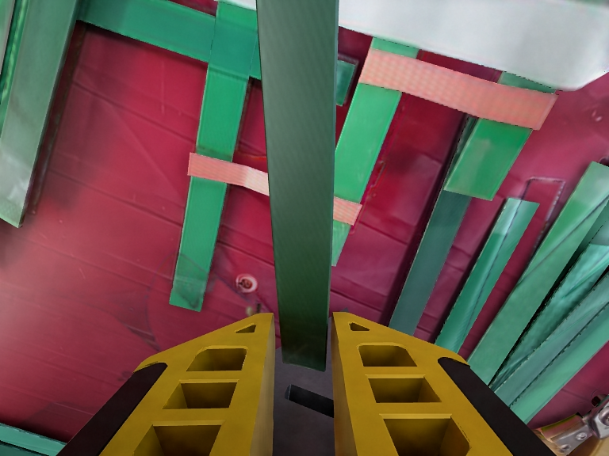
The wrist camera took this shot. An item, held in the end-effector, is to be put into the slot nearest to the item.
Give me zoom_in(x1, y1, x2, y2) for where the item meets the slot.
zoom_in(160, 176, 440, 456)
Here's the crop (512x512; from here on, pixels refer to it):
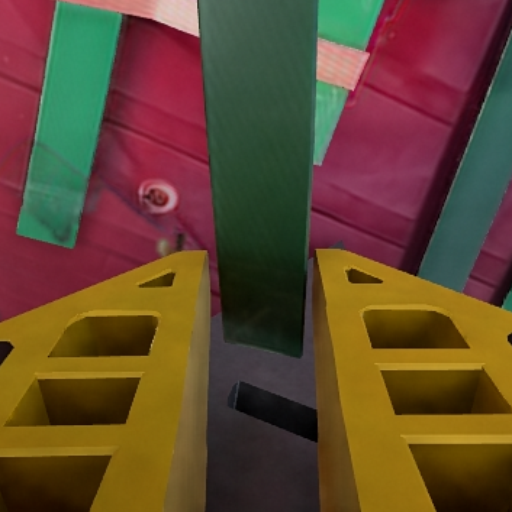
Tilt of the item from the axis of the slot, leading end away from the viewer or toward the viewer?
Away
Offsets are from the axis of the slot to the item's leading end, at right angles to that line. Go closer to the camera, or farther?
Farther.
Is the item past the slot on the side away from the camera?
No
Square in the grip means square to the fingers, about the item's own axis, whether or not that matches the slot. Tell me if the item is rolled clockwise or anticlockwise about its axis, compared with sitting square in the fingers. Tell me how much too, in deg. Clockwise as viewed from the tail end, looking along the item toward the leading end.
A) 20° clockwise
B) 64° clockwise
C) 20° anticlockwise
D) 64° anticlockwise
A
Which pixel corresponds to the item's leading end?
[262, 348]
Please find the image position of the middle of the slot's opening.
[277, 410]
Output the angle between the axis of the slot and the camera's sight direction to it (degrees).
40
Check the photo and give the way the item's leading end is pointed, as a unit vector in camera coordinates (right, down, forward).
[0.04, 0.87, 0.50]
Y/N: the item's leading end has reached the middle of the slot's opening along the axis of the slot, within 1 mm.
No
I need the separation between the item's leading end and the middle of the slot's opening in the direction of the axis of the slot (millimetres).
23.2
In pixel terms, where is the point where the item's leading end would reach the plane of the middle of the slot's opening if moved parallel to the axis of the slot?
[245, 442]
